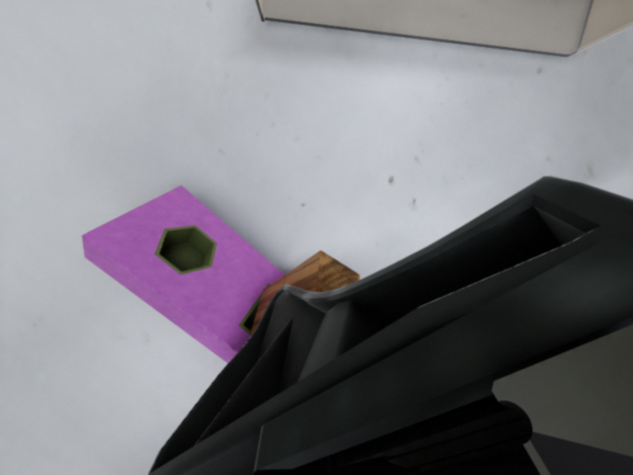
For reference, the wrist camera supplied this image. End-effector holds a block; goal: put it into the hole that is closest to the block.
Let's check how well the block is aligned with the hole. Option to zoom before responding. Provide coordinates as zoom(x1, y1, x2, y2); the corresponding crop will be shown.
zoom(240, 260, 380, 400)
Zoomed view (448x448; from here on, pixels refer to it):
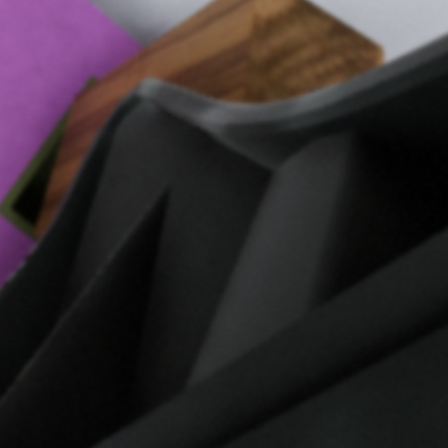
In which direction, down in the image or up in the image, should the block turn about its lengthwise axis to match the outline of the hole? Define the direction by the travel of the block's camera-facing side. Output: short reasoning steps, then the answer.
Across its leading end, its midline runs from [100, 263] to [132, 122]
Matched to the hole, that would run from [81, 252] to [148, 133]
So it's rolled about 17° down in the image
Final answer: up
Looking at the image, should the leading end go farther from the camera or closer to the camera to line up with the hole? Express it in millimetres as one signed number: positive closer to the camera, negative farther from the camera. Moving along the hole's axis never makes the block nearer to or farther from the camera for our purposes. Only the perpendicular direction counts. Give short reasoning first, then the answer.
Leading end at [117, 188], hole at [113, 189]
Gap along the axis ≈ 1.4 mm
Pushed straight in, it lands at [114, 190]
Its miss has a component of 0.0 px farther from the camera
Scale that way ≈ 4.46 px/mm
Offset = 0.0 / 4.46 = 0.0 mm
Final answer: 0.0
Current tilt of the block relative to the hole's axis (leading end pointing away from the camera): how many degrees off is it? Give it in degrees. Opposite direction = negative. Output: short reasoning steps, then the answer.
If it were straight, the block would be seen about 31° from end-on
It's seen about 35° from end-on
Its rear end leans 35 - 31 = 4° farther from the camera, so its leading end points closer to the camera
Final answer: -4
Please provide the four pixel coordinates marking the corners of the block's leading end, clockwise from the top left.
[73, 95], [186, 148], [163, 286], [31, 237]
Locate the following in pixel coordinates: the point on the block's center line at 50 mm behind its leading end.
[284, 103]
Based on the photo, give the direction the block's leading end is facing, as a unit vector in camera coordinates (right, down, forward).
[-0.64, 0.48, 0.60]
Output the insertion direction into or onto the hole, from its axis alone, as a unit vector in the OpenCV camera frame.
[-0.59, 0.48, 0.65]
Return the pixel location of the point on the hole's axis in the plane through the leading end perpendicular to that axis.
[117, 188]
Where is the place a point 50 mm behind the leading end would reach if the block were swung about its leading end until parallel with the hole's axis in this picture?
[270, 108]
